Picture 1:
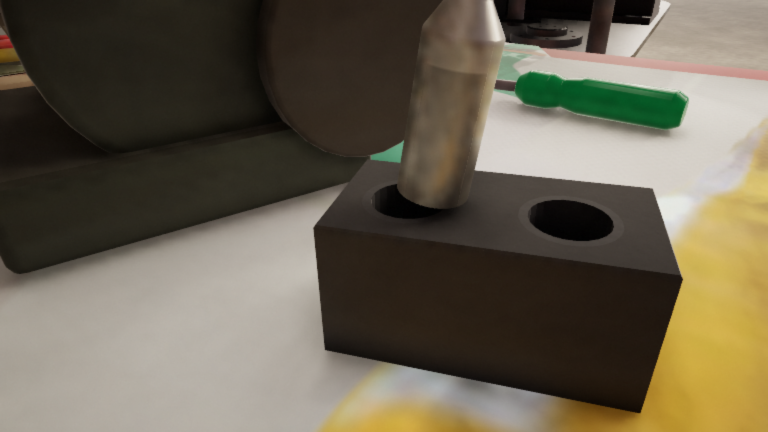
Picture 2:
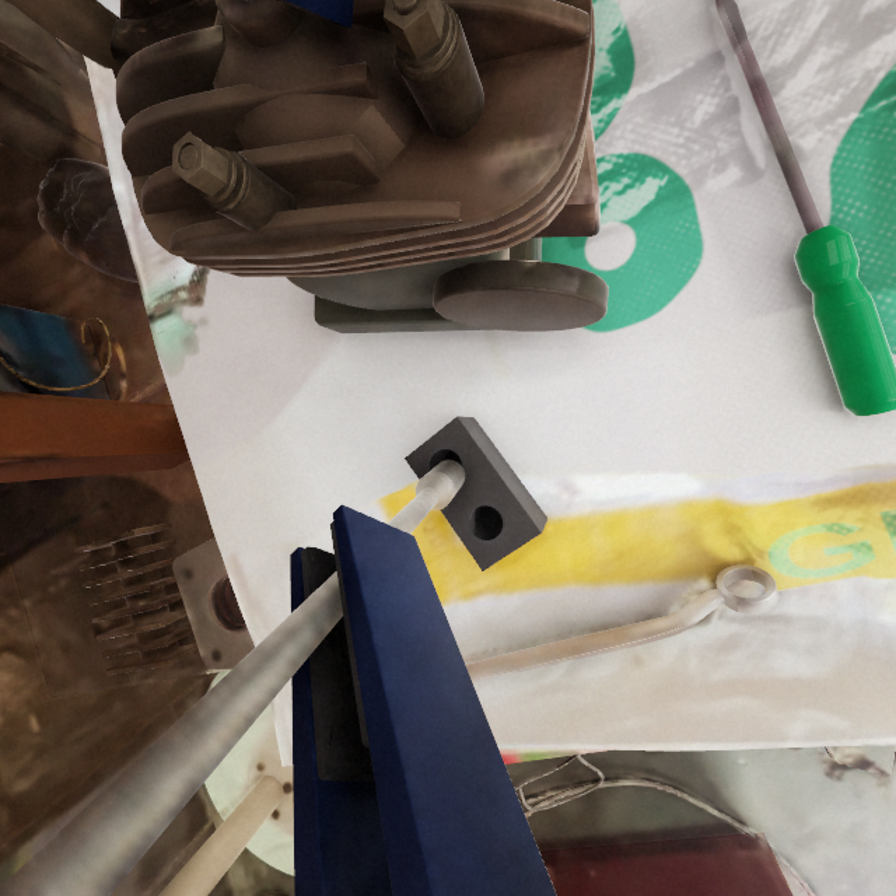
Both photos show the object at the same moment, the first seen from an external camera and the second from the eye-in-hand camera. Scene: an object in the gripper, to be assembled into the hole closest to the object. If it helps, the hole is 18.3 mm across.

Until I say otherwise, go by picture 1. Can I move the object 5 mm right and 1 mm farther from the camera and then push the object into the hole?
No. That move goes the wrong way. Swing the object's rear end 8° left, pivoting on its leading end. Move the object 5 mm left and 1 mm farther from the camera. Then push it straight in.
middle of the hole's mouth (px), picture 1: [408, 199]
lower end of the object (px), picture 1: [432, 191]
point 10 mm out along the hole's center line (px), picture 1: [409, 161]
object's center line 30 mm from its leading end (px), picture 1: [457, 63]
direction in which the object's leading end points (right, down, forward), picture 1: [-0.13, 0.85, 0.51]
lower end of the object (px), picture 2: [449, 475]
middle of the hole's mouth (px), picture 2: [445, 466]
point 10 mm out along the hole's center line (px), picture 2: [439, 467]
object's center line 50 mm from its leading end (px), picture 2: [424, 502]
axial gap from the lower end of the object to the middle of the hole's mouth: 3 mm
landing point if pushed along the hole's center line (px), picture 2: [451, 474]
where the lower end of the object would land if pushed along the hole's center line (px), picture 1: [431, 202]
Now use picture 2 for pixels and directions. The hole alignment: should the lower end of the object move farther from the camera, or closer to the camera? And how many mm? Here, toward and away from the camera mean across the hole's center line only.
farther, 2 mm
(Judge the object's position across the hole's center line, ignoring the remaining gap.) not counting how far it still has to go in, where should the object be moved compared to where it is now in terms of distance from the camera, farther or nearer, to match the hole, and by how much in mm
farther, 2 mm
